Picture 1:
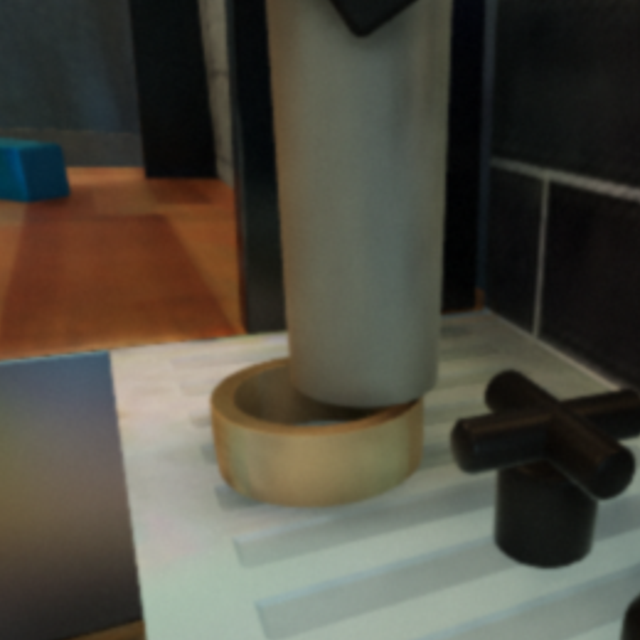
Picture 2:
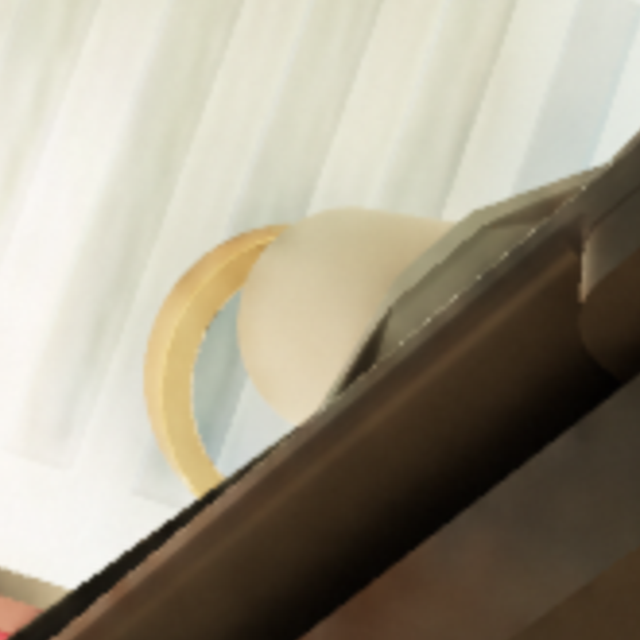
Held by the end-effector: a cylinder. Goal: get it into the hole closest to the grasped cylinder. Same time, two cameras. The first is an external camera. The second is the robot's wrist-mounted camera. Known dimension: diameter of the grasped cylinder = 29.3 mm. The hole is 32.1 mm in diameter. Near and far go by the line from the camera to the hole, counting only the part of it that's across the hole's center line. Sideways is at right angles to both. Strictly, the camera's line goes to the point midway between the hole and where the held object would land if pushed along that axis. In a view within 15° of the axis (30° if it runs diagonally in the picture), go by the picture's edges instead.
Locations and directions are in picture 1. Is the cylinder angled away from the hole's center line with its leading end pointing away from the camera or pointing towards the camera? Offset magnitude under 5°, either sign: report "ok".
ok

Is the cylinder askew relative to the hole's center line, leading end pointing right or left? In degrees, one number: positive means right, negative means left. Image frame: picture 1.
-1.0

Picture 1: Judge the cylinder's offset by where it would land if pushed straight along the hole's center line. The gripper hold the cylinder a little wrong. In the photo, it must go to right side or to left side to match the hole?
Left side

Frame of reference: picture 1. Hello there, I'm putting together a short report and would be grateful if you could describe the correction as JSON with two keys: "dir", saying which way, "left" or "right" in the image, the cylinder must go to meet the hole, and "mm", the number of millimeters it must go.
{"dir": "left", "mm": 9.1}

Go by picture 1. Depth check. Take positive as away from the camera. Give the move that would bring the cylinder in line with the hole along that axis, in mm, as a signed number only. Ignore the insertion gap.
-2.1

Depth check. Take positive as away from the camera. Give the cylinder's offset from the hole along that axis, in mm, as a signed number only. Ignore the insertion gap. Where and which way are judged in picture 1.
+2.1
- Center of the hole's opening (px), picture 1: (320, 389)
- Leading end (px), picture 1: (366, 377)
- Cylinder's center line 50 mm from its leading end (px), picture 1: (362, 112)
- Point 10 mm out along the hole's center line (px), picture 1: (317, 341)
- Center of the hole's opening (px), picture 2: (317, 388)
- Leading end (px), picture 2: (348, 321)
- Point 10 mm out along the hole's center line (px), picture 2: (337, 399)
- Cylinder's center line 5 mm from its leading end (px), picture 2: (359, 325)
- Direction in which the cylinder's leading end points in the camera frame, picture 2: [-0.26, 0.03, 0.97]
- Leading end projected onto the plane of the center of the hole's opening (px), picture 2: (346, 320)
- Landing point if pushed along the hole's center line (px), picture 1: (366, 383)
